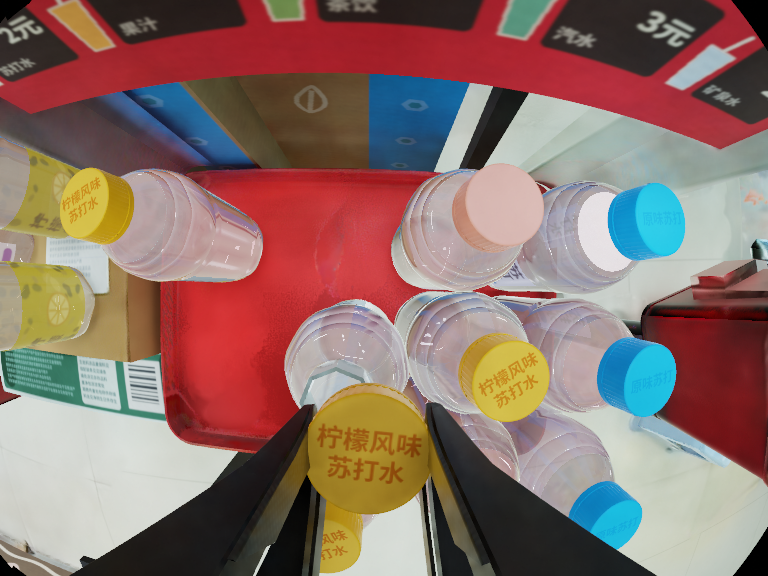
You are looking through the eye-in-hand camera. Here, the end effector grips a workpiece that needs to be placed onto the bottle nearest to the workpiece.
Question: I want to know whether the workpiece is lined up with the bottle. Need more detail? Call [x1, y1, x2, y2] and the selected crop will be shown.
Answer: [280, 290, 510, 520]
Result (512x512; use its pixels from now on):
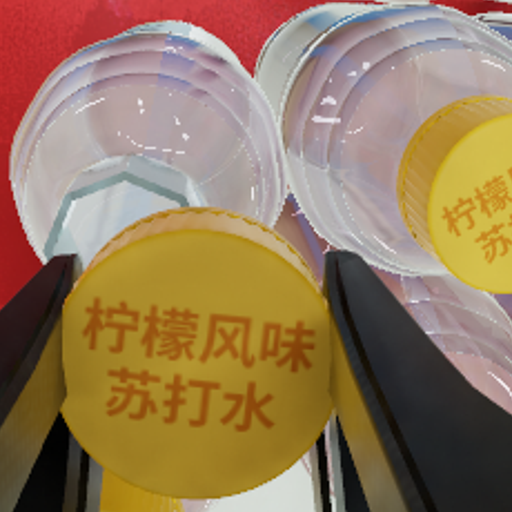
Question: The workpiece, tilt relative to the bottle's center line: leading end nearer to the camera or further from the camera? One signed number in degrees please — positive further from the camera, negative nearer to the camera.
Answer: 9.2
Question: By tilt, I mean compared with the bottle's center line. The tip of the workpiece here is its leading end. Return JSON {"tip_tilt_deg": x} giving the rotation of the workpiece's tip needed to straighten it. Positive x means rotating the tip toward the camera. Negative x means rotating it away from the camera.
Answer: {"tip_tilt_deg": 9.2}
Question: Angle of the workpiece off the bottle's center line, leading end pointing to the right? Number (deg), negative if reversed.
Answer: 2.4
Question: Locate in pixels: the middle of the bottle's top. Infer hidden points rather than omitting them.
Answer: (126, 253)
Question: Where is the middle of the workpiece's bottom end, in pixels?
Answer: (198, 331)
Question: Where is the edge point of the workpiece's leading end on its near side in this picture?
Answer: (216, 207)
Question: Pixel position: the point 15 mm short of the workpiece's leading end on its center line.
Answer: (195, 362)
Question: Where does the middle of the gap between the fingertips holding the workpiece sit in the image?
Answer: (198, 299)
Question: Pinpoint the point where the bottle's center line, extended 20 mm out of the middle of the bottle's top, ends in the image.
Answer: (114, 297)
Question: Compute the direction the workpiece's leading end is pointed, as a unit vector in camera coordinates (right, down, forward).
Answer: [-0.02, 0.16, 0.99]
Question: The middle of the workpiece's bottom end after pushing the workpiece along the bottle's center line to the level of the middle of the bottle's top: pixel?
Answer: (198, 262)
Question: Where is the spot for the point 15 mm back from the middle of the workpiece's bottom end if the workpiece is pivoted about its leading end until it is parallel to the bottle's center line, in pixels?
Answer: (198, 383)
